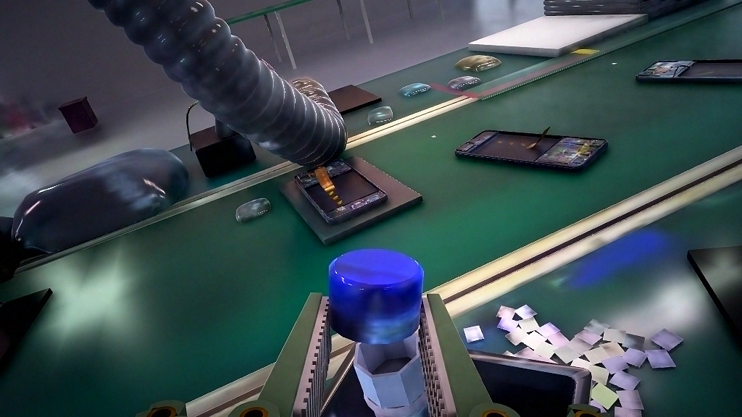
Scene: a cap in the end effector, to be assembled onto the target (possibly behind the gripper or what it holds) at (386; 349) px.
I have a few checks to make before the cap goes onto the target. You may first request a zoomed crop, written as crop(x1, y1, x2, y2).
crop(250, 177, 490, 417)
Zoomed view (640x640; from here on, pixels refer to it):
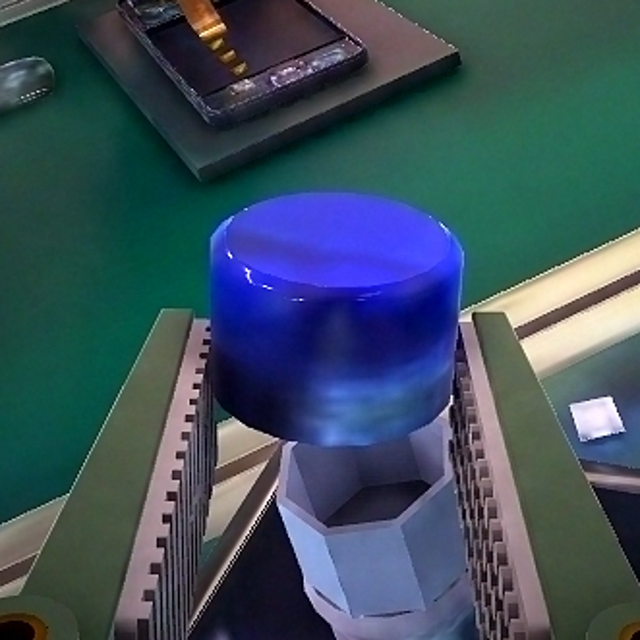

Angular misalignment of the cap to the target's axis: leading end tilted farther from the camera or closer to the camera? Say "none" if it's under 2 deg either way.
Closer

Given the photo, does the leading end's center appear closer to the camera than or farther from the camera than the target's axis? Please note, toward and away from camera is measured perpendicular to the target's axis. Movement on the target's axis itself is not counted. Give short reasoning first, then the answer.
Leading end at [331, 376], target at [365, 461]
Gap along the axis ≈ 21.1 mm
Pushed straight on, it lands at [365, 483]
Its miss has a component of 21.1 px closer to the camera
Scale that way ≈ 4.81 px/mm
Offset = 21.1 / 4.81 = 4.4 mm
So: Closer
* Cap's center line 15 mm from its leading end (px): [335, 279]
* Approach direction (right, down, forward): [0.25, 0.86, 0.45]
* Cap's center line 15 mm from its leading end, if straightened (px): [304, 292]
